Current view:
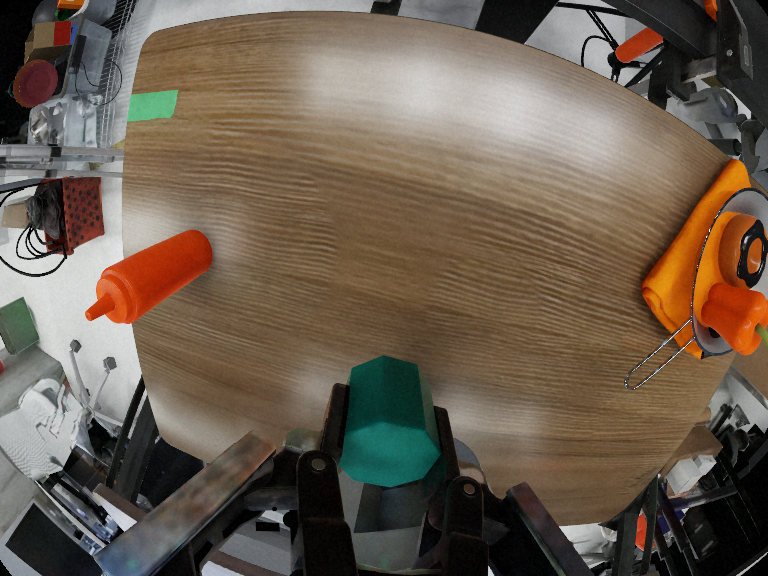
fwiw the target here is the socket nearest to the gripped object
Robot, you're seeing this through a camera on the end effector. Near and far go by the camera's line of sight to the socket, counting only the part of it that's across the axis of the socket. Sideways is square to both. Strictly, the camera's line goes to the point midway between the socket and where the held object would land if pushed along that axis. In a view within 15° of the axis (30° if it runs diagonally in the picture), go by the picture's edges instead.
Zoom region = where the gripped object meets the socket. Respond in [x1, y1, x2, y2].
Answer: [300, 326, 550, 576]
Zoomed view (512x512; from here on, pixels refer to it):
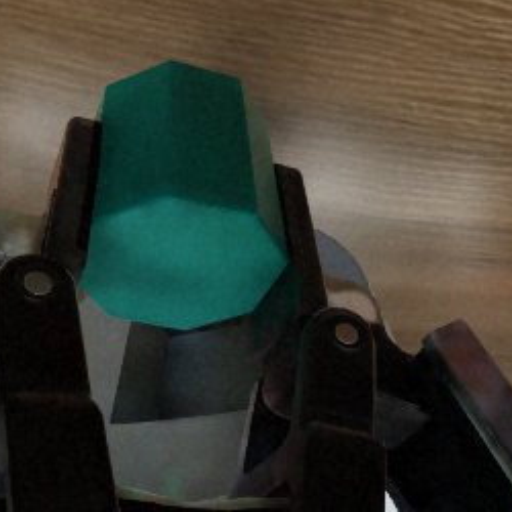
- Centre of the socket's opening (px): [194, 345]
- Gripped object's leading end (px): [216, 247]
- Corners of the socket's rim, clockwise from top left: [136, 295], [272, 266], [270, 405], [109, 424]
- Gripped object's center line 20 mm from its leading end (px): [174, 191]
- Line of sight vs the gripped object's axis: 45°
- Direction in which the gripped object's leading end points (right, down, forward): [0.45, 0.83, 0.33]
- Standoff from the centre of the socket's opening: 31 mm
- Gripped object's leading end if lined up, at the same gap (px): [138, 273]
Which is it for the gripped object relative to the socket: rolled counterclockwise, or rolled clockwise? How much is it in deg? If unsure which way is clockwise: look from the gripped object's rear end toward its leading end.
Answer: 5° counterclockwise
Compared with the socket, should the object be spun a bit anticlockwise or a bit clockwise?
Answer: clockwise
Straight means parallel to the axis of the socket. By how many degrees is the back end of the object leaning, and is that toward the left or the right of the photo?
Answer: 3°, toward the left.
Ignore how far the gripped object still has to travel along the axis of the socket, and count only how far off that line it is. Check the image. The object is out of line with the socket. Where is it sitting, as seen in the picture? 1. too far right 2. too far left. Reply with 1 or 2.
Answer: 1
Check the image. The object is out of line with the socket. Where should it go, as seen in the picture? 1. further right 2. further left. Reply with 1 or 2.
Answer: 2
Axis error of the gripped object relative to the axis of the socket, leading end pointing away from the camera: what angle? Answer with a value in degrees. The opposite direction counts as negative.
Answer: +3
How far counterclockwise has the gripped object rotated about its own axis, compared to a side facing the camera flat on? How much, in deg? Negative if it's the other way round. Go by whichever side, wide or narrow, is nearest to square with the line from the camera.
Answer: -24
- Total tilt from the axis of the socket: 5°
